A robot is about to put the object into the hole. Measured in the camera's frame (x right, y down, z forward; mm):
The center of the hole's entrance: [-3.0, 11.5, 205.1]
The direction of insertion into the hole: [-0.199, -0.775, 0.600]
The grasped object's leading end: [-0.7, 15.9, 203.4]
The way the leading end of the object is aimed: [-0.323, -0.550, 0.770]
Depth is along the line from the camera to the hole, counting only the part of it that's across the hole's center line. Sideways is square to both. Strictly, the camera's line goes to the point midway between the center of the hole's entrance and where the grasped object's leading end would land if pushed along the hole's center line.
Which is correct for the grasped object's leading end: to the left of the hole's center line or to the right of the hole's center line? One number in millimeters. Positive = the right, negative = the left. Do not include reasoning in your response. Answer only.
1.2
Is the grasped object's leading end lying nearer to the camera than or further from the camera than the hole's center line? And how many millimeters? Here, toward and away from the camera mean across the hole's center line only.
1.5 mm further
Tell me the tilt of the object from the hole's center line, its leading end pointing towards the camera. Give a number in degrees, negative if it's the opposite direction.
-15
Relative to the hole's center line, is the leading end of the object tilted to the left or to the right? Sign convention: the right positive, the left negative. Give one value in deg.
-10
